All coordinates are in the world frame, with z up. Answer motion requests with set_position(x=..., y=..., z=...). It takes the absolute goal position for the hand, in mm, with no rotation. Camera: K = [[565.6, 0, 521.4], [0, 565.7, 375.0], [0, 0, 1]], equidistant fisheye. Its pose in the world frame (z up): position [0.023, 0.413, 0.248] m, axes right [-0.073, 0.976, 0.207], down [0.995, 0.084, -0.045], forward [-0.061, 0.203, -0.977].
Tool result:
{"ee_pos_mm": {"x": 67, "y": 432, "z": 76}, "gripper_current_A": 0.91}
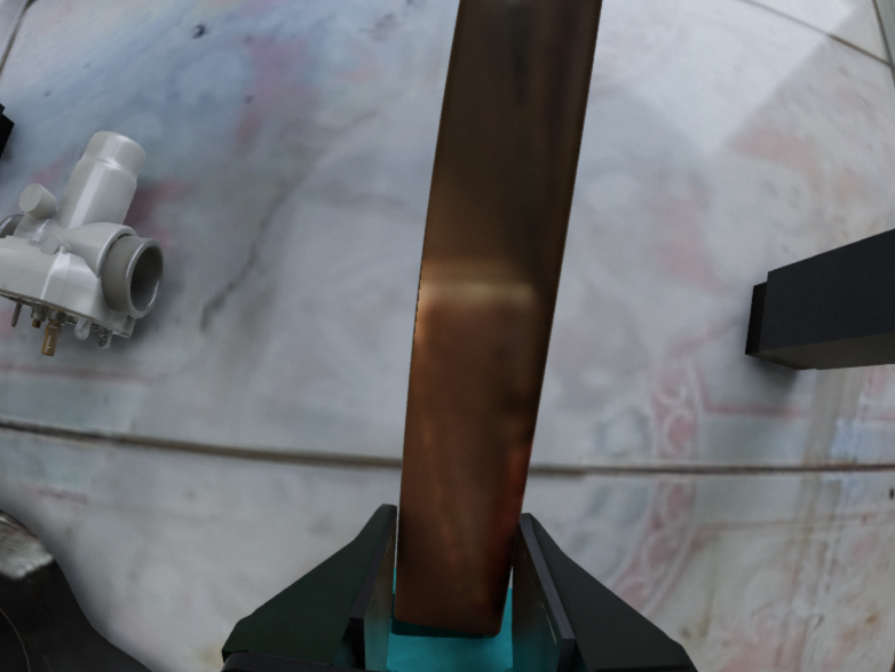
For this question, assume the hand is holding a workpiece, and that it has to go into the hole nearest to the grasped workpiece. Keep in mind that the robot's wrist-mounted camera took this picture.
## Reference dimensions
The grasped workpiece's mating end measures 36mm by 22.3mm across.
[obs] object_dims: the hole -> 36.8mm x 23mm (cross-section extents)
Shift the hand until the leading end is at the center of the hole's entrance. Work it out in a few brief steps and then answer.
Now at {"x": 67, "y": 432, "z": 76}
Move by {"x": 3, "y": -3, "z": -1}
x: 67 + 3 = 70
y: 432 - 3 = 429
z: 76 - 1 = 75
So: set_position(x=70, y=429, z=75)
